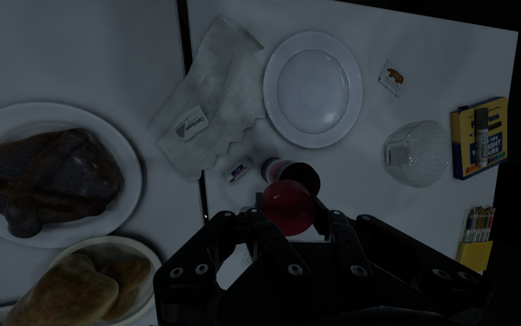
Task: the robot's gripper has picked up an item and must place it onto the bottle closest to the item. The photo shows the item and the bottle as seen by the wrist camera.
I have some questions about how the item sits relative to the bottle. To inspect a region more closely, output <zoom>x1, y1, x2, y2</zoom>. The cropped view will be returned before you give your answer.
<zoom>200, 150, 350, 300</zoom>
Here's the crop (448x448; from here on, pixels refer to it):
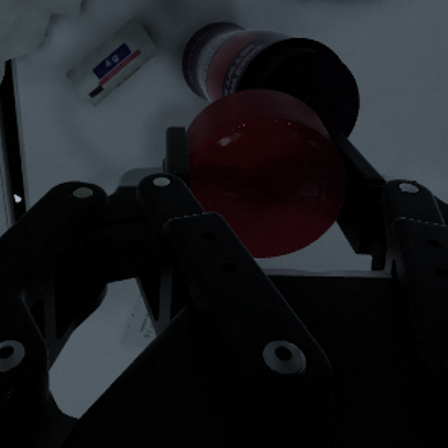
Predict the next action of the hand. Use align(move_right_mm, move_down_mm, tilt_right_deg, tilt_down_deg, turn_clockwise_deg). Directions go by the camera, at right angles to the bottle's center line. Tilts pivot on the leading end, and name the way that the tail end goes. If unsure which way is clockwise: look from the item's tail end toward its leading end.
align(26.7, -11.5, 13, -12, 0)
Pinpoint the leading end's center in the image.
[254, 155]
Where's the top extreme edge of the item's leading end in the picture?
[258, 88]
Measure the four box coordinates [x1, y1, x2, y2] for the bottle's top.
[256, 51, 359, 163]
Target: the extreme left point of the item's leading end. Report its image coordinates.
[180, 152]
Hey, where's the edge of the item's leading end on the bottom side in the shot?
[251, 216]
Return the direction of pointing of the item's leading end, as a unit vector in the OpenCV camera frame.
[0.00, -0.32, 0.95]
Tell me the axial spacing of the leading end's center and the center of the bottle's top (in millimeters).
12.9 mm
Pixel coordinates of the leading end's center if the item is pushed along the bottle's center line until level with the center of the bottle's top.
[240, 143]
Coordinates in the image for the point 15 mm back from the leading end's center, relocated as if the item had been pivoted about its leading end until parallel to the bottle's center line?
[273, 173]
